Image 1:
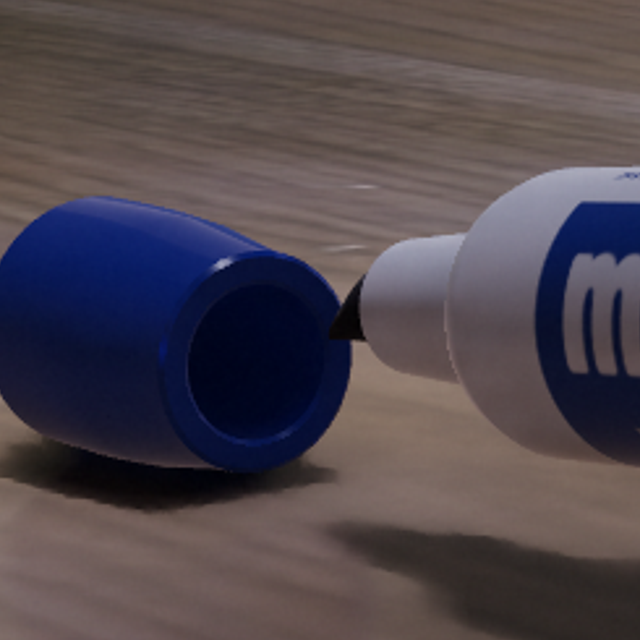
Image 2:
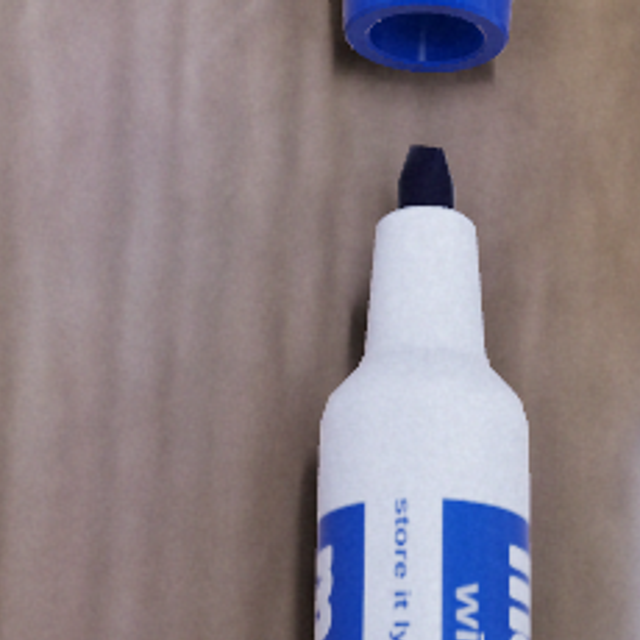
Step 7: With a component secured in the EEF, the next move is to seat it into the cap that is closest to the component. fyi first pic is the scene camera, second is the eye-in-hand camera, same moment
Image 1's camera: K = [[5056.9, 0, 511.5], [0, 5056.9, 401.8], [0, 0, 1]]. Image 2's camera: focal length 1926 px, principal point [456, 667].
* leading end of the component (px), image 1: [337, 316]
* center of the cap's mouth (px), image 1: [258, 362]
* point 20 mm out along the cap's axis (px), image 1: [413, 401]
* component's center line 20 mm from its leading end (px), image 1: [504, 324]
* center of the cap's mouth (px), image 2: [426, 39]
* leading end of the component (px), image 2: [420, 139]
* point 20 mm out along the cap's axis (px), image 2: [419, 248]
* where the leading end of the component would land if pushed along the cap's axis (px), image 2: [424, 17]
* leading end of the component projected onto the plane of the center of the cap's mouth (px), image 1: [251, 296]
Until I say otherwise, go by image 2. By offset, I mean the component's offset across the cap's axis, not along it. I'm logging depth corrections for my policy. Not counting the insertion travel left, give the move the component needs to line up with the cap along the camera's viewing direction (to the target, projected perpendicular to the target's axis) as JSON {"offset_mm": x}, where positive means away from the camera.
{"offset_mm": 4.6}
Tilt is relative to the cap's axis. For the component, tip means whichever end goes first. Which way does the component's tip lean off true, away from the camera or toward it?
Away
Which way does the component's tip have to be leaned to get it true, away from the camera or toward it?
Toward
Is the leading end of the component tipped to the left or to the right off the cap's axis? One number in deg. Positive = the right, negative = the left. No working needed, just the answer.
-1
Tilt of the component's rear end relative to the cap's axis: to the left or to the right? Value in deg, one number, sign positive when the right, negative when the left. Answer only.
+1
